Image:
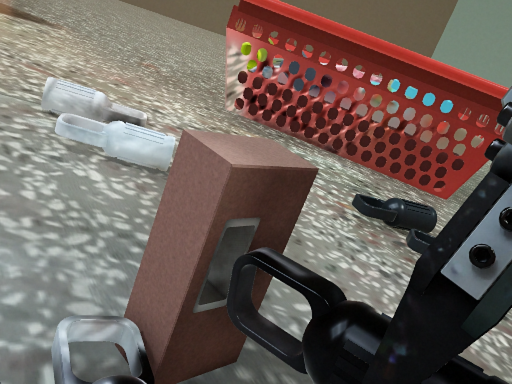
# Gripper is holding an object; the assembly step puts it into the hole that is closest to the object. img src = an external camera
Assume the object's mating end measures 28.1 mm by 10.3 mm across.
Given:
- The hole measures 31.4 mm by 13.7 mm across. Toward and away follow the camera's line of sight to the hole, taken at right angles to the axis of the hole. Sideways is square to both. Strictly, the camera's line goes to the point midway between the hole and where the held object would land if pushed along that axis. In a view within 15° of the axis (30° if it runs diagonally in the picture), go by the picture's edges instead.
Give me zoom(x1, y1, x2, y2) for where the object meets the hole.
zoom(100, 124, 360, 384)
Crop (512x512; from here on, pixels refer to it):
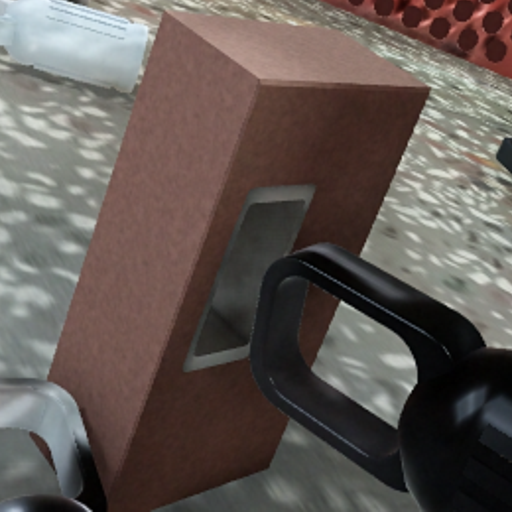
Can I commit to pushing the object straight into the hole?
No. Tilt the object's rear end 9.0 deg toward the bottom of the picture, pivoting on its leading end. Roll it 7.4 deg clockwise, as seen from its rear end. Then push it straight in.
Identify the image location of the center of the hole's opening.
(248, 278)
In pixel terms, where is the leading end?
(273, 306)
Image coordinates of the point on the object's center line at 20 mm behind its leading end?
(365, 364)
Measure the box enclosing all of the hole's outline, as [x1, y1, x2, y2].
[190, 199, 306, 358]
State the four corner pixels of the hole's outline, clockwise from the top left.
(249, 203), (306, 199), (248, 345), (190, 358)
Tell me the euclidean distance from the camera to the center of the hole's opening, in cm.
16.9 cm
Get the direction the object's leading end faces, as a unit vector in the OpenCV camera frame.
[-0.74, -0.36, 0.56]
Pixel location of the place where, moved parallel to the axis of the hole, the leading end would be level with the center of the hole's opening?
(246, 280)
